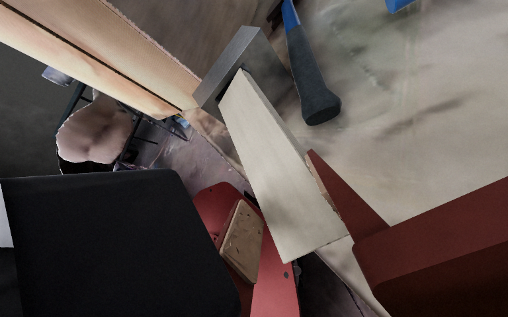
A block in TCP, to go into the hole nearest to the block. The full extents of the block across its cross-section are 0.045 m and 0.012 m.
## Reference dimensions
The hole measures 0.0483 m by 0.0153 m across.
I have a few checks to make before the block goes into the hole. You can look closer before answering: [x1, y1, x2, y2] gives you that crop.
[170, 20, 430, 280]
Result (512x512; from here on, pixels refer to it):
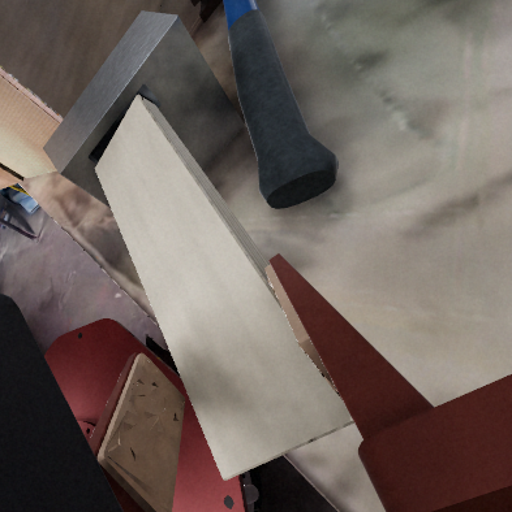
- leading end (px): [123, 138]
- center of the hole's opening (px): [124, 130]
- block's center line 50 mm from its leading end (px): [156, 198]
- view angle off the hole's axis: 27°
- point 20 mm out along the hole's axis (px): [139, 142]
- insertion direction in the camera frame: [-0.47, -0.59, 0.66]
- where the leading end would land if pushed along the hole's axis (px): [116, 132]
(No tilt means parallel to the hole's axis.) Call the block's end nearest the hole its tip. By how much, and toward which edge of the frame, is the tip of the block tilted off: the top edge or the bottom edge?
12° toward the top edge
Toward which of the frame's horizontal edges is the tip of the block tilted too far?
Toward the top edge
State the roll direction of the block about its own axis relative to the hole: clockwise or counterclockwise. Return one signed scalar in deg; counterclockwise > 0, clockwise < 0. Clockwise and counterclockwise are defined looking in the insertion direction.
15
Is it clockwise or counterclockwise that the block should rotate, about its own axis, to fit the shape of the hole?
clockwise
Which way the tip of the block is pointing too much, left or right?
It points too much to the right.
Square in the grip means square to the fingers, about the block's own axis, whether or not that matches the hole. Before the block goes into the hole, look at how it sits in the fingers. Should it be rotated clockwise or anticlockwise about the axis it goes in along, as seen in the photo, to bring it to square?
It should be rotated clockwise.
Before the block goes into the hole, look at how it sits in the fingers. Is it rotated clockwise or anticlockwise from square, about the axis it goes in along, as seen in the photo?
It's rotated anticlockwise from square.
